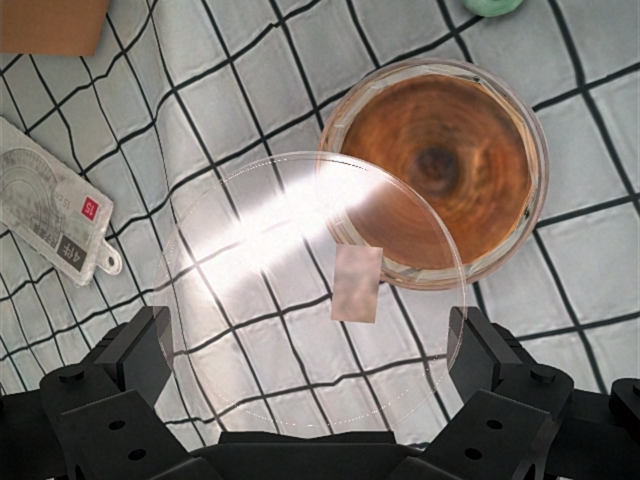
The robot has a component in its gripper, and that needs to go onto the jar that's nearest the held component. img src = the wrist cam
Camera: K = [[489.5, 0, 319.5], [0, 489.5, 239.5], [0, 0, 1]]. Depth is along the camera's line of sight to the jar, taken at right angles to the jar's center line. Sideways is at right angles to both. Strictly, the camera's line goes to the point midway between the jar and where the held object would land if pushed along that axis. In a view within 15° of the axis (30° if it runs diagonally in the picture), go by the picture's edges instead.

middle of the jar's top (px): [417, 180]
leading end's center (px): [311, 298]
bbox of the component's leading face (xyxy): [165, 151, 455, 426]
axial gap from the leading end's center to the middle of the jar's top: 51.9 mm
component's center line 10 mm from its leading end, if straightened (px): [294, 309]
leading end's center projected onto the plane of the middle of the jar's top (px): [372, 256]

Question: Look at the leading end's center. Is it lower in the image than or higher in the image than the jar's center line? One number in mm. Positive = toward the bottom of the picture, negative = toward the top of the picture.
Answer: 16.5

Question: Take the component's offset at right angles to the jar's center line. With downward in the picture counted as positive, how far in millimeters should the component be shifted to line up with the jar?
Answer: -16.5 mm

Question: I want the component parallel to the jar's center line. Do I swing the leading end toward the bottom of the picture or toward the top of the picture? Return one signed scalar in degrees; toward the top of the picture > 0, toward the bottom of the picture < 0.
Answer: -14

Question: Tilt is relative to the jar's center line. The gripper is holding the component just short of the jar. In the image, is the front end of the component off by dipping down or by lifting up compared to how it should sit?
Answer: up

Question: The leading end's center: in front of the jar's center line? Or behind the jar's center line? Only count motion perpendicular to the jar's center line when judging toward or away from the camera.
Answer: behind

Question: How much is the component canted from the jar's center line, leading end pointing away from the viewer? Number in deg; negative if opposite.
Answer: 23

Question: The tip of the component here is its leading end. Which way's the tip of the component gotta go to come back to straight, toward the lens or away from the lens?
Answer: Toward
